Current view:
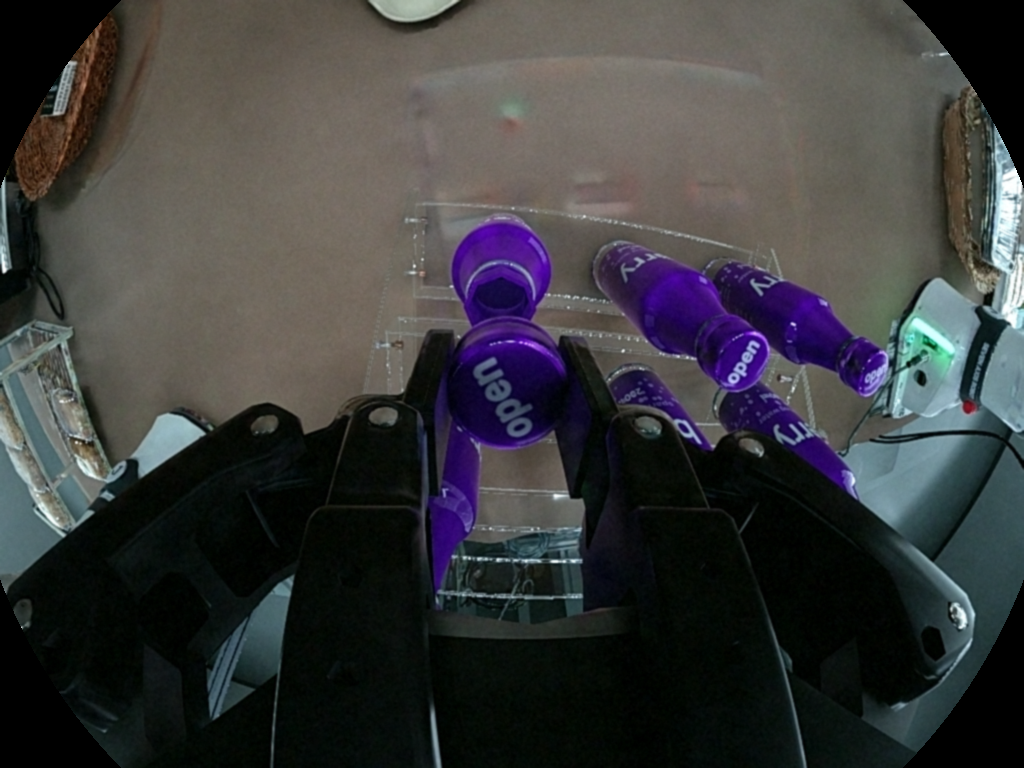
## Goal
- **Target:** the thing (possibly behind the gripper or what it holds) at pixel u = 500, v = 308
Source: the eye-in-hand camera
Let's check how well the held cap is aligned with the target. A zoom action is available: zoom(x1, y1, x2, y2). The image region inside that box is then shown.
zoom(410, 190, 680, 460)
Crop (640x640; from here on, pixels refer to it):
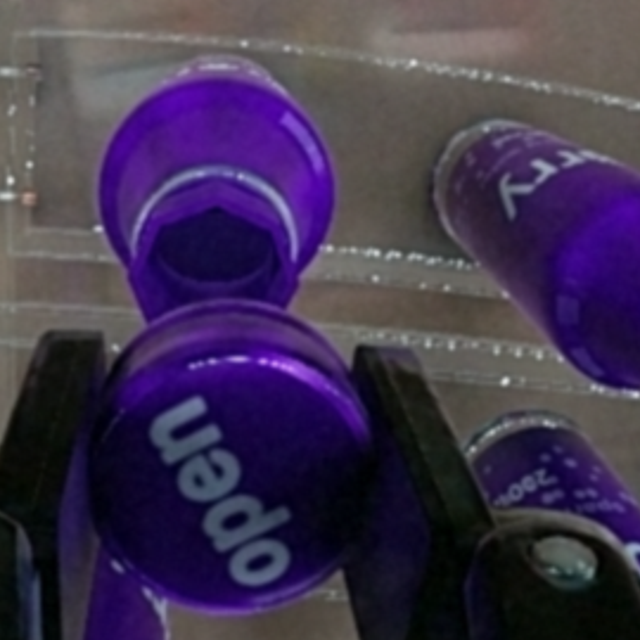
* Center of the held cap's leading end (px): (228, 429)
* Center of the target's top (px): (213, 280)
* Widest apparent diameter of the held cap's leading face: 264 px
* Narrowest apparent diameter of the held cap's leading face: 249 px
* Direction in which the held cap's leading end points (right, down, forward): [-0.04, -0.36, 0.93]
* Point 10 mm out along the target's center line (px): (213, 302)
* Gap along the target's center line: 32.2 mm
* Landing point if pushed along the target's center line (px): (227, 329)
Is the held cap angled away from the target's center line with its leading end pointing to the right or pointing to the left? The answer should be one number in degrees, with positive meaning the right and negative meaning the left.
-1
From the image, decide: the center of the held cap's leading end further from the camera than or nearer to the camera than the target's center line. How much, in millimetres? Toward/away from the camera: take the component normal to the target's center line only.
7.4 mm further
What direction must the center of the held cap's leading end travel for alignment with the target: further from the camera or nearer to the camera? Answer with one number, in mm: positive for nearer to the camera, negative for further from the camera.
+7.4
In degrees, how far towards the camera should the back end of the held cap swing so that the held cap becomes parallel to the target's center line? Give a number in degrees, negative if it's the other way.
-7
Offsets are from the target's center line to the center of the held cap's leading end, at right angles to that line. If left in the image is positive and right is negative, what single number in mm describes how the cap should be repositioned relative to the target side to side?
+1.9 mm
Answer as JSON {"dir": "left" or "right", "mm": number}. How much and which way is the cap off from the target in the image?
{"dir": "right", "mm": 1.9}
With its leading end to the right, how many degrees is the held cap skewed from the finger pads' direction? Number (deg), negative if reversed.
+1
